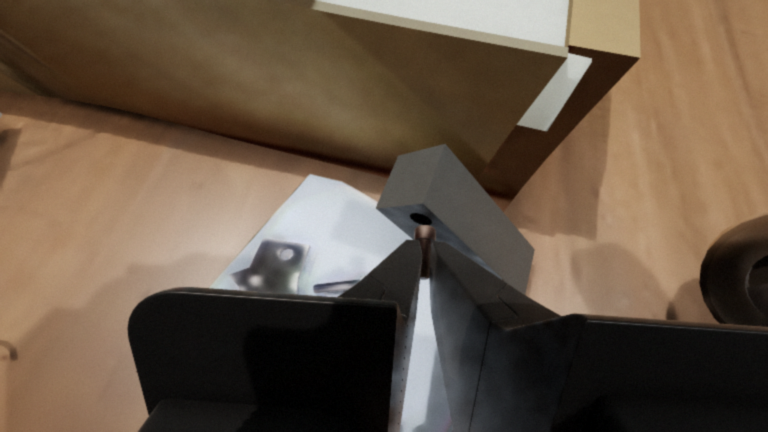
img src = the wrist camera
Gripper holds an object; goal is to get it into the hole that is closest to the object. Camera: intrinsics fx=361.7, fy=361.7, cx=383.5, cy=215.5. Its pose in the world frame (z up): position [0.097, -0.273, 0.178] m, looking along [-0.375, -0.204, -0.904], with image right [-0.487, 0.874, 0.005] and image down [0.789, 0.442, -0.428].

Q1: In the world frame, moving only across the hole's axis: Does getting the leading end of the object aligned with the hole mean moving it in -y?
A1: Yes
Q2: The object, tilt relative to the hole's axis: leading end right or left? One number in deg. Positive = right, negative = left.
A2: -16
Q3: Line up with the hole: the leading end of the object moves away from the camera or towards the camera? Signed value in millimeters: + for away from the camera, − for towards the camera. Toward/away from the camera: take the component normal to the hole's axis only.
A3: +0.5
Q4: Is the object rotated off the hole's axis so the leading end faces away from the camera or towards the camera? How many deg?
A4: Towards, 1°
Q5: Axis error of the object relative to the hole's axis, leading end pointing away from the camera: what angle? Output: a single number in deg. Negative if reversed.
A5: -1
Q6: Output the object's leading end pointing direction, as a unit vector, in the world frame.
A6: [-0.91, -0.40, 0.03]
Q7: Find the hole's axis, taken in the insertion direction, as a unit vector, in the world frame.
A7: [-0.99, -0.15, 0.00]
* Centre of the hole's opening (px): (420, 219)
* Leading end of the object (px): (425, 228)
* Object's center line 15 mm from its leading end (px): (423, 274)
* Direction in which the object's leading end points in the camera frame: [0.09, -0.91, 0.40]
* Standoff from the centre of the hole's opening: 2.7 mm
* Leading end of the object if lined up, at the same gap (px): (418, 226)
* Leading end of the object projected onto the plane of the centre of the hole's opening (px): (427, 221)
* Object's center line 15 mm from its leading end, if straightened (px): (410, 270)
